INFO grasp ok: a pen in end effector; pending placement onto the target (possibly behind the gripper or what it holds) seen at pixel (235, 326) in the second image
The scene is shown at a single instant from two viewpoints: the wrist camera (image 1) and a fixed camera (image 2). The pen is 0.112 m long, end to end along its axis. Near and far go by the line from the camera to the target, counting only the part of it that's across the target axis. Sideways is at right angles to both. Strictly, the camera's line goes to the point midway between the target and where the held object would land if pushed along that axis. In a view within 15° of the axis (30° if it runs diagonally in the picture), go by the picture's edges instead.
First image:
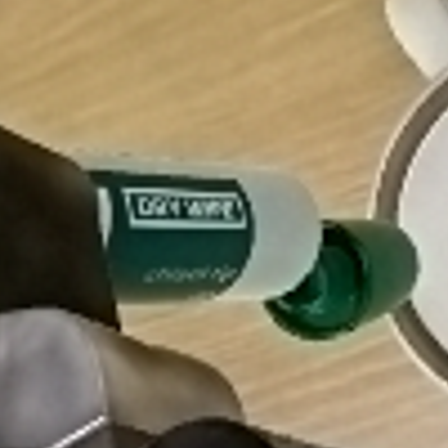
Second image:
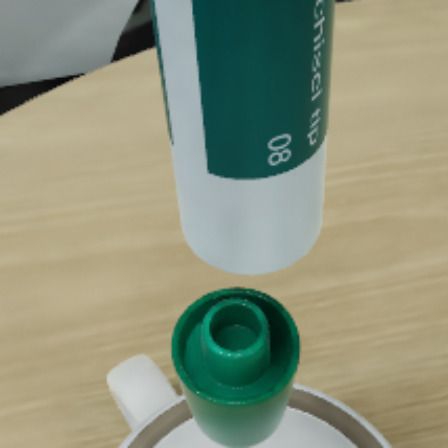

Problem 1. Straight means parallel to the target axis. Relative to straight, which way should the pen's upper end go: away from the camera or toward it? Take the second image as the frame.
Its upper end should go toward the camera.

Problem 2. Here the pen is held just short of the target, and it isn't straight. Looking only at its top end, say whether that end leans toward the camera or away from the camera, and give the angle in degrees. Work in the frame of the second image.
Away from the camera, 3.7°

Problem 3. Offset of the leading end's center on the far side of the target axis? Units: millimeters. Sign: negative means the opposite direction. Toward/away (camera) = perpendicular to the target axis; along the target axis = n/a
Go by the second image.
8

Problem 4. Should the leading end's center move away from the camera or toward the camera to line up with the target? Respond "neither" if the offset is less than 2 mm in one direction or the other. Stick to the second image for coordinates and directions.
Toward

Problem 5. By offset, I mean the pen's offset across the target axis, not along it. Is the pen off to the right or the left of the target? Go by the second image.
It's off to the right.

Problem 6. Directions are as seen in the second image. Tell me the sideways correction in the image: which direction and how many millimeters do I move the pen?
Left, 3 mm
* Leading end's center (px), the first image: (263, 232)
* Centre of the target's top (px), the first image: (298, 284)
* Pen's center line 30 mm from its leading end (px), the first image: (134, 230)
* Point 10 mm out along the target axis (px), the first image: (265, 291)
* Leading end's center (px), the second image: (251, 219)
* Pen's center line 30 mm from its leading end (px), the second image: (244, 31)
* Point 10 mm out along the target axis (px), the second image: (233, 291)
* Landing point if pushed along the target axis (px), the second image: (251, 274)
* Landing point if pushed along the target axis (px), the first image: (309, 226)
